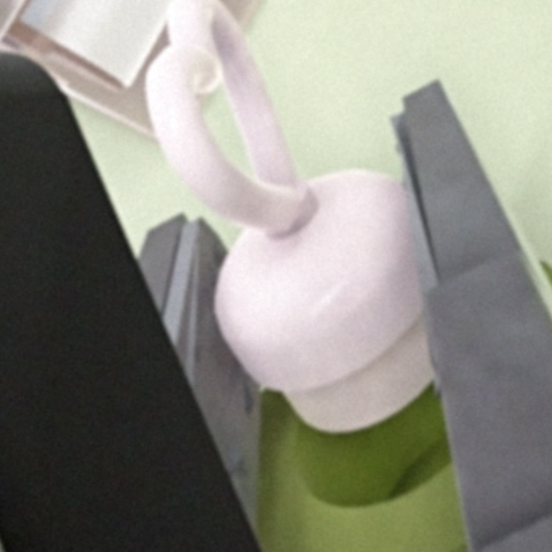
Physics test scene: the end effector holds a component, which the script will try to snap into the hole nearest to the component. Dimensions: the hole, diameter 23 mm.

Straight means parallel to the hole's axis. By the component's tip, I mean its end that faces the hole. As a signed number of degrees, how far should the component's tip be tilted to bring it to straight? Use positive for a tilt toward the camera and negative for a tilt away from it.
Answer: +3°

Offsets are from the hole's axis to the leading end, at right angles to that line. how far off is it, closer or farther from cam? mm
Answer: farther, 4.5 mm

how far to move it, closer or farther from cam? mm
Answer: closer, 4.5 mm

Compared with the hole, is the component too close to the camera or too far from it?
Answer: Too far
